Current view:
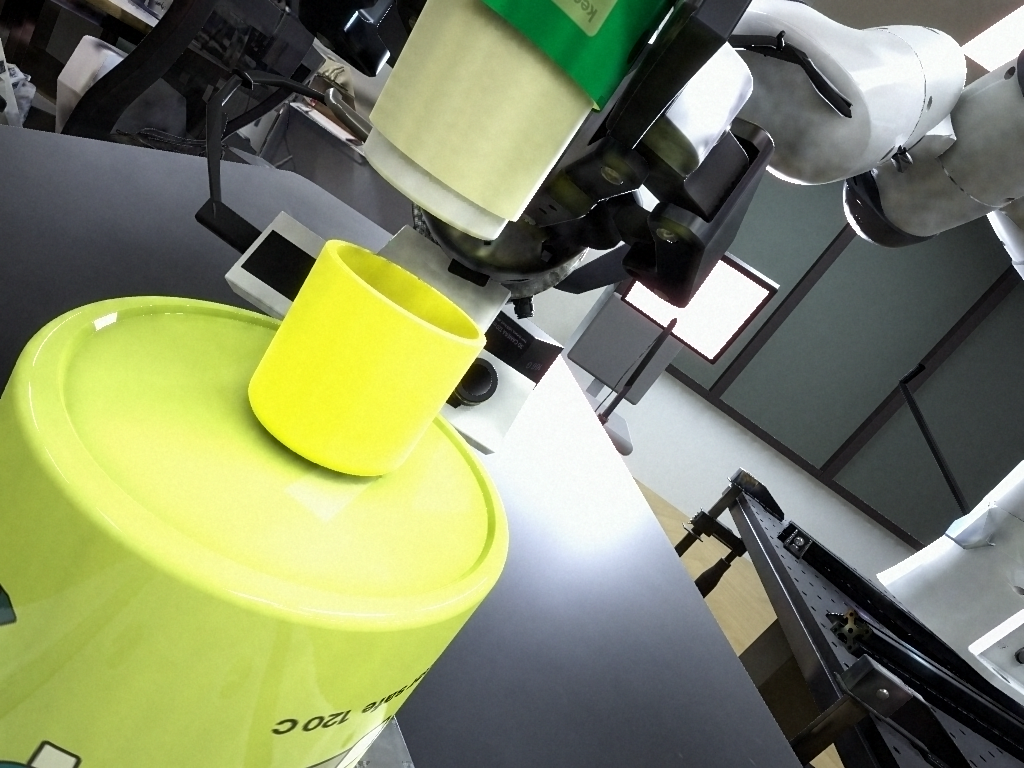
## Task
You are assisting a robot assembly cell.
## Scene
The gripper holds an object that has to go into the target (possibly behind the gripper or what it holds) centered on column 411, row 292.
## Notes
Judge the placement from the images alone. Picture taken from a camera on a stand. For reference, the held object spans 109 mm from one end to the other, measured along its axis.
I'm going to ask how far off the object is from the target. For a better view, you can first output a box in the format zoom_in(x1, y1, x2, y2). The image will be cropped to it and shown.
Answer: zoom_in(230, 0, 660, 430)
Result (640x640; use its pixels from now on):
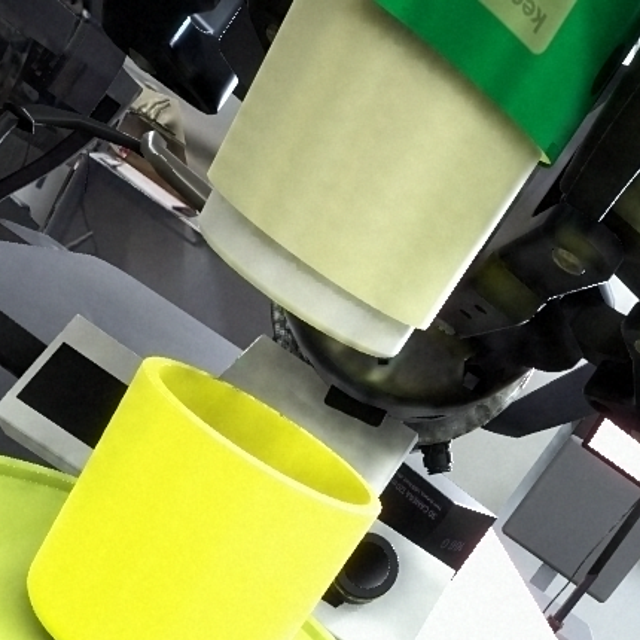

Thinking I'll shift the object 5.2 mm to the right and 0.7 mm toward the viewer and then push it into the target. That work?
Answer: No. Tilt the object's top 9° away from the viewer, pivoting on its leading end. Then make that move, and slide it straight in.

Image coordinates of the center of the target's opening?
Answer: (270,434)

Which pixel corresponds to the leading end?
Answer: (300,292)

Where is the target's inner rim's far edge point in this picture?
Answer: (278,415)

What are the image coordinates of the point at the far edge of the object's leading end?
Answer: (312,278)

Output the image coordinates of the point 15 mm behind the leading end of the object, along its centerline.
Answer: (375,164)

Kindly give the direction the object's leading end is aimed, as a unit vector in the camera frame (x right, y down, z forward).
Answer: [-0.57, 0.73, 0.37]

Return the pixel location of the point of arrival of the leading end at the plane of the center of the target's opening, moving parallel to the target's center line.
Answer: (230,408)

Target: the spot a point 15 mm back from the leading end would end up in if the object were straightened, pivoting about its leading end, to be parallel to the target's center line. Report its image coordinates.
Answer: (376,166)
